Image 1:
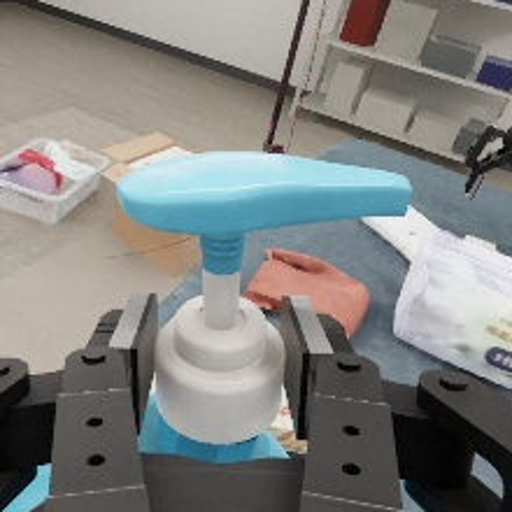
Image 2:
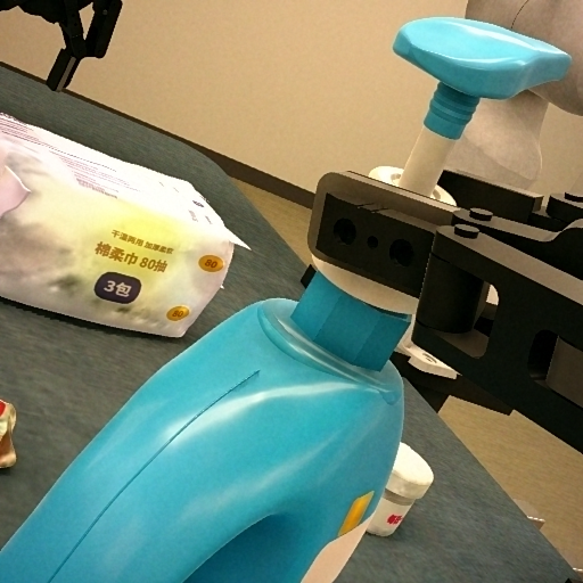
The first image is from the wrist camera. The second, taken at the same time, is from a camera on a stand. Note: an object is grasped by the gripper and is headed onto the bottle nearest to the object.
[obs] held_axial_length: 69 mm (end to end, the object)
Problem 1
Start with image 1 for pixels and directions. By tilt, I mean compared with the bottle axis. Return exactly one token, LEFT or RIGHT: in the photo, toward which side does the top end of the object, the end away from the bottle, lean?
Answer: LEFT
